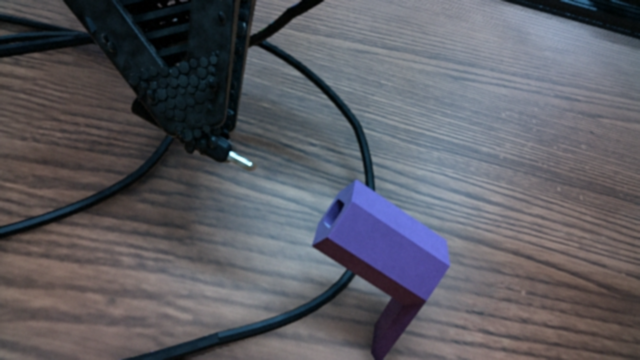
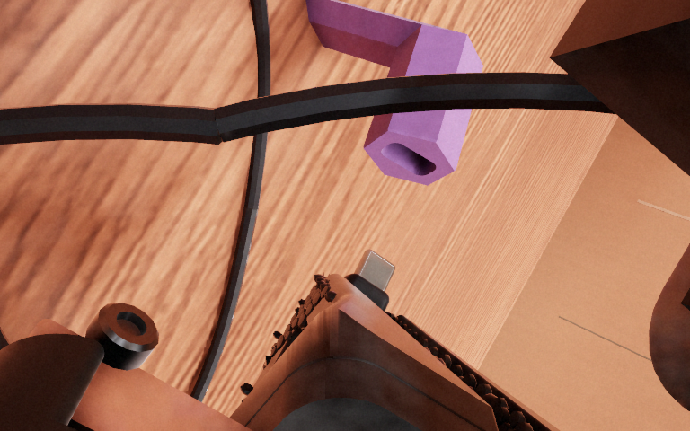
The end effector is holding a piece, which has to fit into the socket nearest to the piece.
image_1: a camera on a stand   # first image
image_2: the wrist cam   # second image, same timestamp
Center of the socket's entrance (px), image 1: [333, 212]
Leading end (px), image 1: [254, 168]
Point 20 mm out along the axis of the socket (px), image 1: [274, 173]
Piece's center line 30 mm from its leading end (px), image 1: [156, 114]
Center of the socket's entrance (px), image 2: [408, 159]
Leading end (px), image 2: [381, 257]
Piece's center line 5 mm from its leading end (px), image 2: [372, 276]
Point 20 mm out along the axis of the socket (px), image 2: [386, 232]
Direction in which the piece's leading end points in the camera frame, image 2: [0.42, -0.81, 0.40]
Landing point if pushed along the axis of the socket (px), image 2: [409, 164]
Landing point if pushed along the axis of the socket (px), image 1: [331, 218]
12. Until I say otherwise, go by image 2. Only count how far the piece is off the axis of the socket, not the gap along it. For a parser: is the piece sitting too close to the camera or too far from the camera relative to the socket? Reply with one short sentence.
It is too far from the camera.
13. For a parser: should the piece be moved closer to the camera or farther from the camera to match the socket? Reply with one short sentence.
It should be moved closer to the camera.
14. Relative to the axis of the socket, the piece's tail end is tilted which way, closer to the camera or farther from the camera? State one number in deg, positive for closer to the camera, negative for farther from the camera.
-1
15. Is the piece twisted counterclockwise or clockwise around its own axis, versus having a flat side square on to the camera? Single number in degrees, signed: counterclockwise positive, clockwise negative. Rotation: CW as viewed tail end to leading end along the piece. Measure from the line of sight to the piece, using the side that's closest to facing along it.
-22
